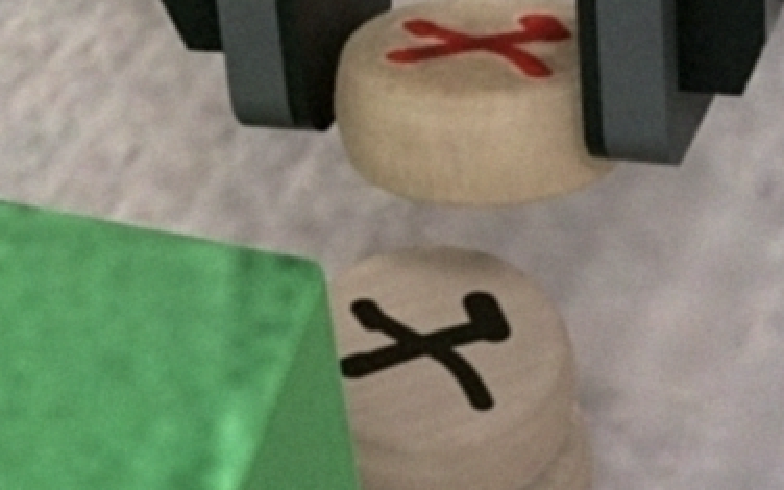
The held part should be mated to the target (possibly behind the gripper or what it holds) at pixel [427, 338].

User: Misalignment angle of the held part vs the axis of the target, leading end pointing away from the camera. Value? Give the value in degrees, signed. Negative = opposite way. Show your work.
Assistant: Leading end at (488, 153)
10 mm back along its center line: (483, 40)
If it were straight, that would be at (482, 64)
The difference has a component of 29.1 px further from the camera
At about 8.38 px/mm, that's 29.1 / 8.38 = 3.5 mm
Its top leans asin(3.5 / 10) = 20° that way, so its leading end points nearer to the camera
Answer: -20
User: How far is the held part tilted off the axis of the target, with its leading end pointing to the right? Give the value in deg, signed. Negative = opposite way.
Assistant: -2
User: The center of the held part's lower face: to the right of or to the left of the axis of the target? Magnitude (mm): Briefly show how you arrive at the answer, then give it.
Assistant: Leading end at (488, 153), target at (427, 338)
Gap along the axis ≈ 16.1 mm
Pushed straight on, it lands at (497, 286)
Its miss has a component of 73.7 px to the right
Scale that way ≈ 11.76 px/mm
Offset = 73.7 / 11.76 = 6.3 mm
Answer: right, 6.3 mm
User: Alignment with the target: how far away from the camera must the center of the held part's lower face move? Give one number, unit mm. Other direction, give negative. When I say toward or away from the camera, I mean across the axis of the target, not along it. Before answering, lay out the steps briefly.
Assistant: Leading end at (488, 153), target at (427, 338)
Gap along the axis ≈ 16.1 mm
Pushed straight on, it lands at (497, 286)
Its miss has a component of 46.0 px further from the camera
Scale that way ≈ 8.65 px/mm
Offset = 46.0 / 8.65 = 5.3 mm
Answer: -5.3
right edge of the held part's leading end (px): (632, 145)
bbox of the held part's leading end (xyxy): [345, 97, 632, 213]
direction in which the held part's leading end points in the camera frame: [0.08, 0.93, 0.36]
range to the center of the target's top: 27.5 cm
